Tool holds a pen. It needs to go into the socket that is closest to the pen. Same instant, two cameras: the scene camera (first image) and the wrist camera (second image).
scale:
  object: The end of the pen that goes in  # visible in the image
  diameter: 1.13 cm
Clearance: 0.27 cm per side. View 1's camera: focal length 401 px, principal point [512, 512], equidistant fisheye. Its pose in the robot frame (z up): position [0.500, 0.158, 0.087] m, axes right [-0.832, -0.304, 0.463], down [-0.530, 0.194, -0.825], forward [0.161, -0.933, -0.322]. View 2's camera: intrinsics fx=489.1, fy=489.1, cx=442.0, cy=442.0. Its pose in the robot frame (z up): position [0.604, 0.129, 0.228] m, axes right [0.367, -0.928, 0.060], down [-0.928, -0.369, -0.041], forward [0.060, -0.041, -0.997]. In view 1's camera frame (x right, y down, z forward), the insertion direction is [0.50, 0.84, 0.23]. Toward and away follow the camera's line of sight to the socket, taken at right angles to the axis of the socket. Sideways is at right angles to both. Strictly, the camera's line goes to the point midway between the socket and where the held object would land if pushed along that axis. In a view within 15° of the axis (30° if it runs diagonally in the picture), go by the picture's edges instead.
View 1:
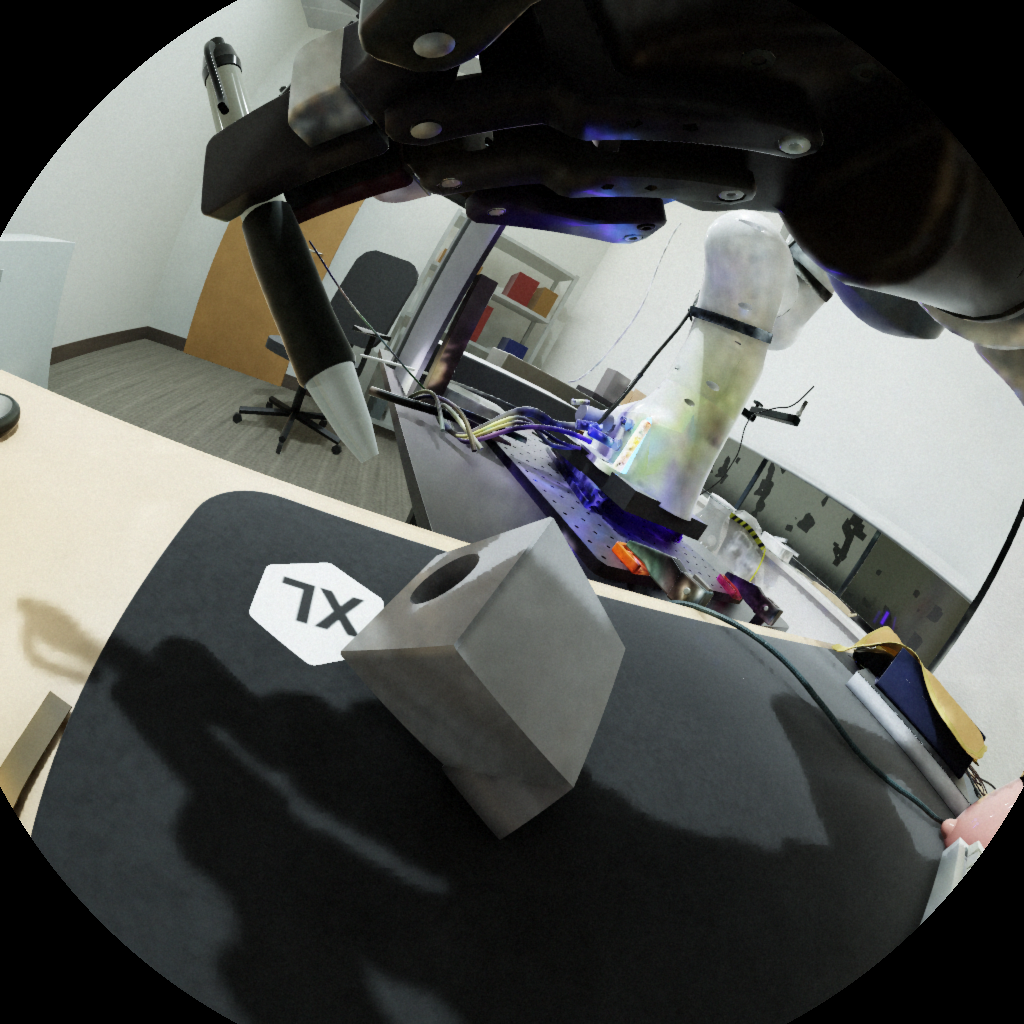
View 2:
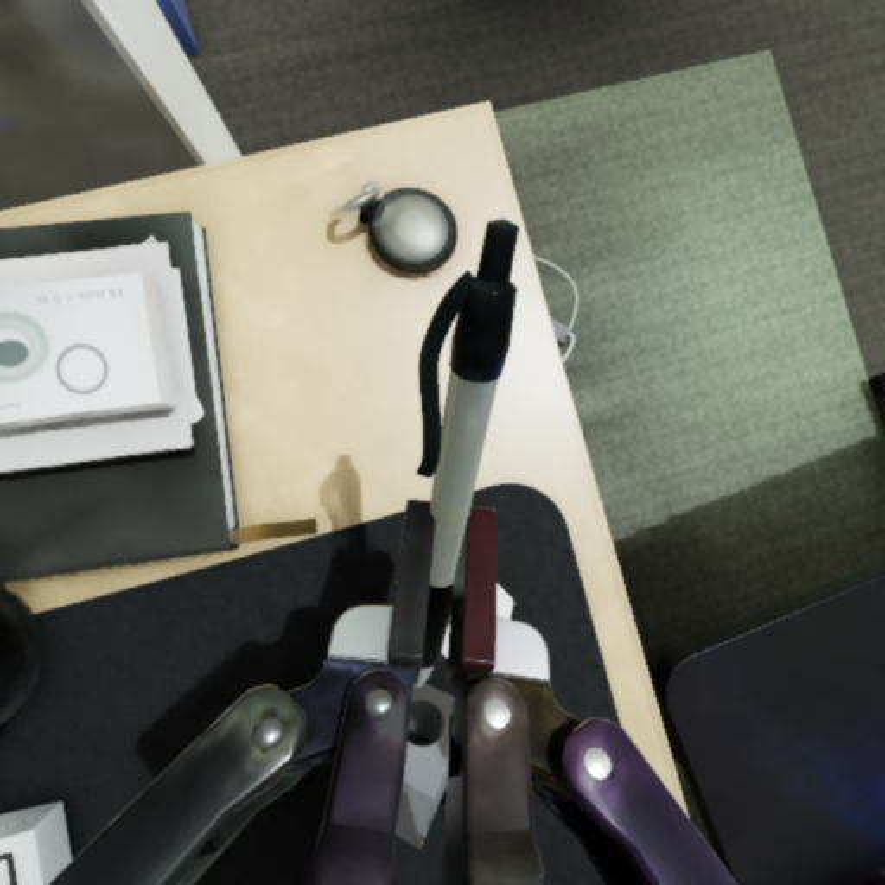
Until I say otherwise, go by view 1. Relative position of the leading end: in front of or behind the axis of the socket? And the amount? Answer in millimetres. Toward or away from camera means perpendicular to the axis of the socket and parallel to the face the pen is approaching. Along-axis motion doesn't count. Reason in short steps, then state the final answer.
View 1: leading end at [370, 458], socket at [444, 577]
View 2: leading end at [418, 681], socket at [421, 722]
Let g be the gap along the axis, d the offset away from view 1's camera, and s the offset to the right in view 1
s ≈ 0.5 mm
In view 1 it looks 24.9 mm out along the axis: 0.96 g + 0.28 d = 24.9
In view 2 it looks -4.0 mm across the axis (right is positive): 0.81 d + 0.59 s = -4.0
Solving: g = 27.5 mm, d = -5.3 mm
Answer: in front, 5.3 mm

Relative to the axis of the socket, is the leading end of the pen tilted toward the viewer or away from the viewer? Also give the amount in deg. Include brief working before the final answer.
If it were straight, the pen would be seen about 94° from end-on
It's seen about 91° from end-on
Its tail end leans 94 - 91 = 3° toward the viewer, so its leading end points away from the viewer
Answer: away, 3°

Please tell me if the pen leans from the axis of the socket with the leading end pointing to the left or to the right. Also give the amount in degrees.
left, 4°

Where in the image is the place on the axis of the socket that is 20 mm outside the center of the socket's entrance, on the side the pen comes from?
[389, 493]

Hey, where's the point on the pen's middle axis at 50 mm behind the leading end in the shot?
[272, 236]

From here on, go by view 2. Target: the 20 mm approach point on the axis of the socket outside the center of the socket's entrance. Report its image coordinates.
[428, 689]

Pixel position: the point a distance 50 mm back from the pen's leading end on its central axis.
[436, 585]

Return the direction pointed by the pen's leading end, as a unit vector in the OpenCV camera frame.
[-0.13, 0.81, 0.57]

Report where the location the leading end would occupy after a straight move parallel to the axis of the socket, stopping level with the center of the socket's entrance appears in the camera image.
[409, 728]

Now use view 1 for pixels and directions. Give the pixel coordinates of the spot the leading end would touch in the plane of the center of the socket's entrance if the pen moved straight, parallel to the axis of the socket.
[450, 583]

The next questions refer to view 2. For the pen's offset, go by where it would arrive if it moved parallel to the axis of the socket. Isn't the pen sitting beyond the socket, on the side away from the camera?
No

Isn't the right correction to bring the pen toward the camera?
No
